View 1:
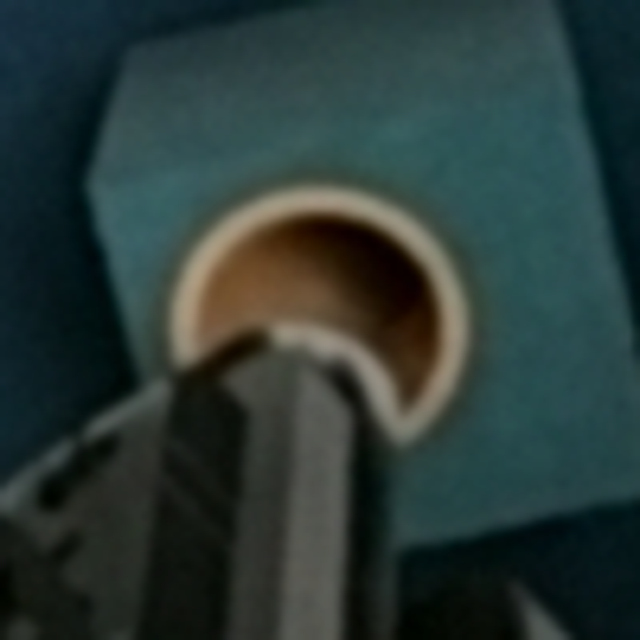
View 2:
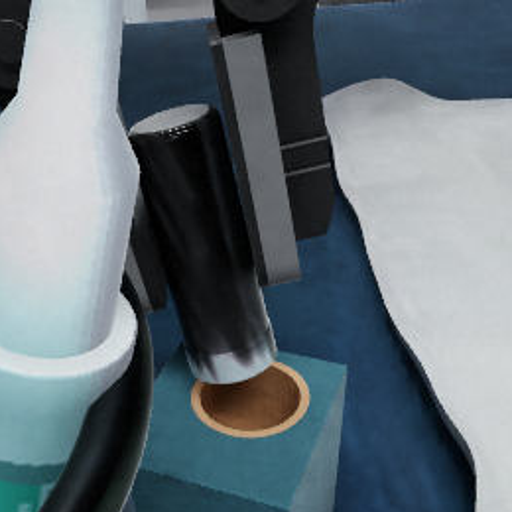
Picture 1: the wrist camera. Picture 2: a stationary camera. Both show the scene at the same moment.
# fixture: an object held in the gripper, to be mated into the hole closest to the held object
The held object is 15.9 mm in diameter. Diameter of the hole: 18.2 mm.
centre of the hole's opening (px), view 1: [319, 330]
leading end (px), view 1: [289, 415]
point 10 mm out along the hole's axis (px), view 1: [317, 377]
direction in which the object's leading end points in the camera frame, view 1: [0.03, -0.44, 0.90]
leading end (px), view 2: [233, 359]
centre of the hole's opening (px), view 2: [249, 395]
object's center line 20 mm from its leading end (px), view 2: [208, 261]
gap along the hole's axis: 4.7 mm
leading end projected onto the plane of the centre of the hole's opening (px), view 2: [234, 379]
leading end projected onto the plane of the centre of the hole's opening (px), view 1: [290, 392]
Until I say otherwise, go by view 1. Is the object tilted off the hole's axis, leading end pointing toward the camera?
yes
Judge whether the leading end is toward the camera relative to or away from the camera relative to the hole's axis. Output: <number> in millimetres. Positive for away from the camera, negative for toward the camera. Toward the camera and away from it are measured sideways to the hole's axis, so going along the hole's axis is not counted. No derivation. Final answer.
4.9
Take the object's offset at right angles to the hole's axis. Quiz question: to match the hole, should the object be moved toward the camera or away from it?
Toward it
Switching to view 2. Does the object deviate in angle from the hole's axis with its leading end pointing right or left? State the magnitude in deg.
11° right
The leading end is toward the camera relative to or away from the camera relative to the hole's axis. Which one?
away
